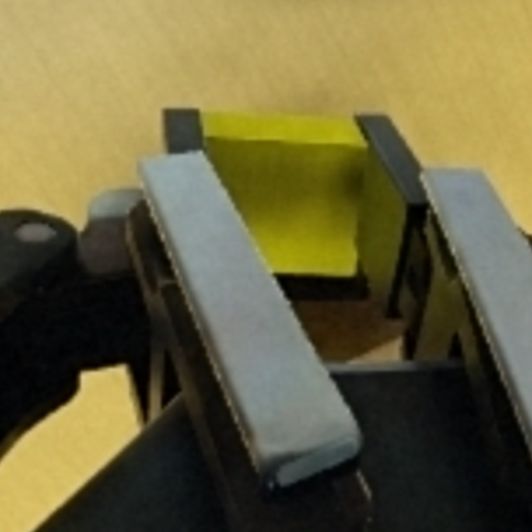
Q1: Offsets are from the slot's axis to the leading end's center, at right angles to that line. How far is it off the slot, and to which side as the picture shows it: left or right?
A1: 6.7 mm to the left

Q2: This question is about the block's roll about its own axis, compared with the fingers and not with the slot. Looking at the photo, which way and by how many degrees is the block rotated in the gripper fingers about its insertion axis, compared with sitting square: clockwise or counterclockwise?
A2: clockwise, 6°

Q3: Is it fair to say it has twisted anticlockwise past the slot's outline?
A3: No

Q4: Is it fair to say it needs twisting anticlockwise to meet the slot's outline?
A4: Yes

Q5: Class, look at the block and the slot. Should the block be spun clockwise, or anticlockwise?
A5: anticlockwise
